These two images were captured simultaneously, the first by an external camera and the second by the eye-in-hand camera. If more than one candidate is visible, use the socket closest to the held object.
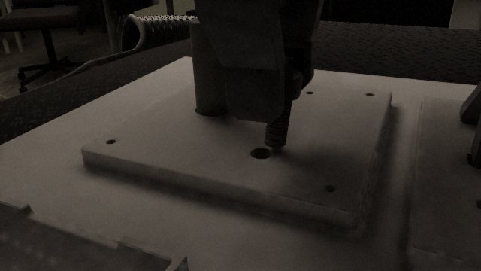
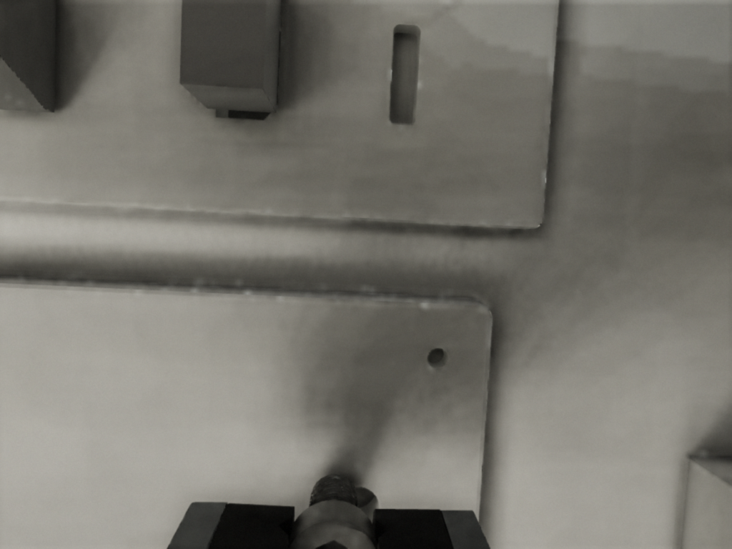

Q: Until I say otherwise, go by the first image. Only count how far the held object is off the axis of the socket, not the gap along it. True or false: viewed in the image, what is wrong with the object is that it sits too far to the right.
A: True

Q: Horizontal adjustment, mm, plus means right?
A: -5 mm

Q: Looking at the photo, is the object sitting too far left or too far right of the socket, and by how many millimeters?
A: Too far right, 5 mm

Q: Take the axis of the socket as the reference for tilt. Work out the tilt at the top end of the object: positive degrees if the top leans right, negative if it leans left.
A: +6°

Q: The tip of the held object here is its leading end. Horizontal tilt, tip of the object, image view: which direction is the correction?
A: Right

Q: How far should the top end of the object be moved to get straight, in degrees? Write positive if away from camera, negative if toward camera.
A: +2°

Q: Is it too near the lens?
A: No

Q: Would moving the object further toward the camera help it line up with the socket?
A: Yes
